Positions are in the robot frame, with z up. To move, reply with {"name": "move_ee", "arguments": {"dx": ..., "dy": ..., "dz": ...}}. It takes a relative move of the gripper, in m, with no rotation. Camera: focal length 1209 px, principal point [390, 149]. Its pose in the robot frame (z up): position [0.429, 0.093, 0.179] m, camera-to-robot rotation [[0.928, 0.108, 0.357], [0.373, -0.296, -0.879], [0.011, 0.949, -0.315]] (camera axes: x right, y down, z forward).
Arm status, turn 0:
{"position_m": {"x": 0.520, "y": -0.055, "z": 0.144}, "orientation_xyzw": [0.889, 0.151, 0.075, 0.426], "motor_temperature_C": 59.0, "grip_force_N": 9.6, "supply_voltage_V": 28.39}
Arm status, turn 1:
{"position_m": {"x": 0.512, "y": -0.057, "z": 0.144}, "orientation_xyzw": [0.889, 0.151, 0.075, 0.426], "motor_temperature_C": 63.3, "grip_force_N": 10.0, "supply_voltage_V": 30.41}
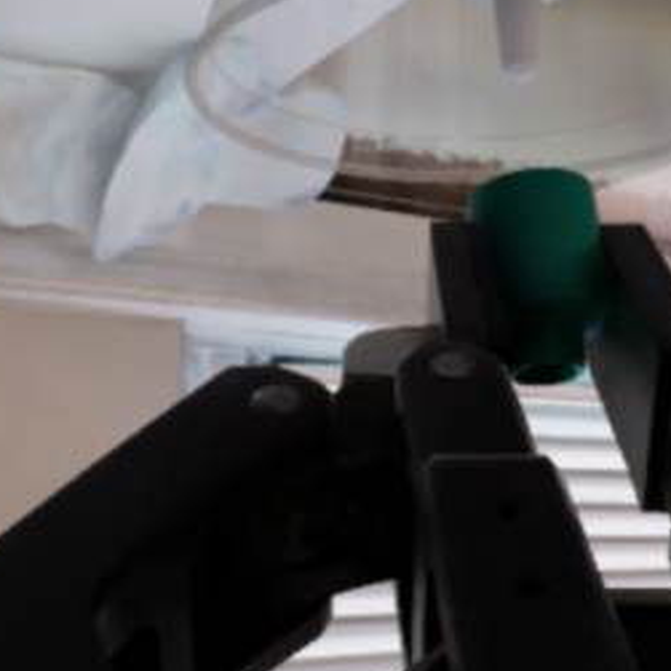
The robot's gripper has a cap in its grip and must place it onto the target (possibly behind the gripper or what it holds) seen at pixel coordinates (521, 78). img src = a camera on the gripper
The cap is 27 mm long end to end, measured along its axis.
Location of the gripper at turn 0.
{"x": 0.520, "y": -0.055, "z": 0.144}
